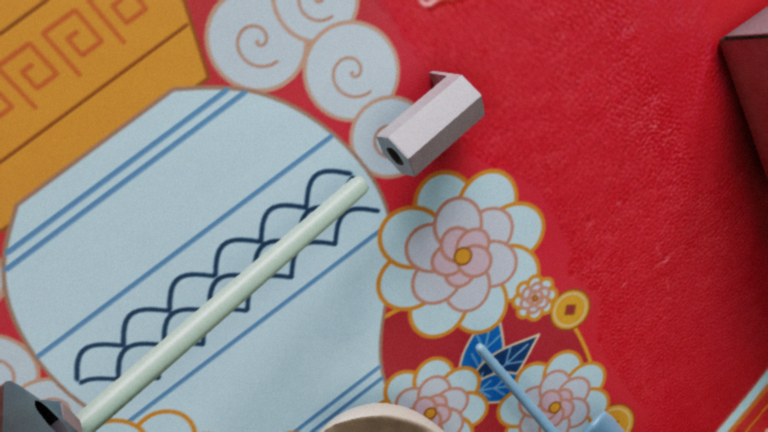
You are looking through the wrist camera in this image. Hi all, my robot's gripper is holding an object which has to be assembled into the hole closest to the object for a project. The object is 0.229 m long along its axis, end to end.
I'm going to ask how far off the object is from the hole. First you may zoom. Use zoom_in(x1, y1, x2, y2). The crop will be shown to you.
zoom_in(270, 120, 400, 250)
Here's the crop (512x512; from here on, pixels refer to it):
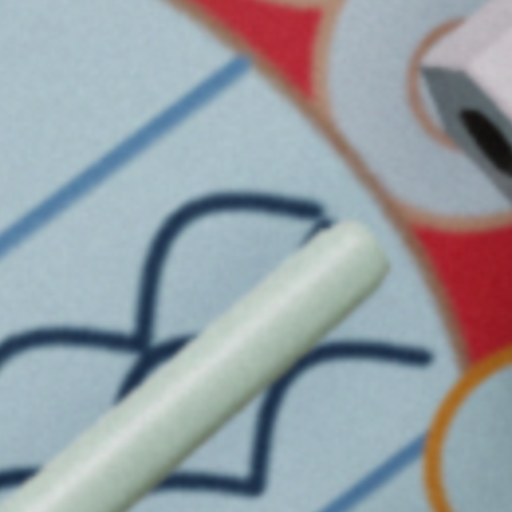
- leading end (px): [370, 242]
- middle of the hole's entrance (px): [492, 143]
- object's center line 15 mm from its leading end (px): [238, 357]
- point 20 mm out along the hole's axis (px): [306, 304]
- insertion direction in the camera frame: [0.73, -0.65, 0.21]
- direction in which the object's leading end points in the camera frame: [0.65, -0.60, 0.46]
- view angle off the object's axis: 62 deg
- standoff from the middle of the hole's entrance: 12.9 mm
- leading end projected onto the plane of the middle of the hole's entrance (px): [489, 140]
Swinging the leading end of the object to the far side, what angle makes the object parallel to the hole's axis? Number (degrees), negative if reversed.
-15
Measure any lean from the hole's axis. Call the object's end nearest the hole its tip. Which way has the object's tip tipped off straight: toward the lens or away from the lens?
Away from the lens, by 15°.
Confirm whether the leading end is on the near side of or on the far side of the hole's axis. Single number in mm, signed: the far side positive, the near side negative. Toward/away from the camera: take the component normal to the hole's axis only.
0.1
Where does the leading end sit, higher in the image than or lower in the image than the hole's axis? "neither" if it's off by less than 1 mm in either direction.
neither
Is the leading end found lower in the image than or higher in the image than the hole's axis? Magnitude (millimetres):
0.4 mm higher
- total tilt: 15 deg
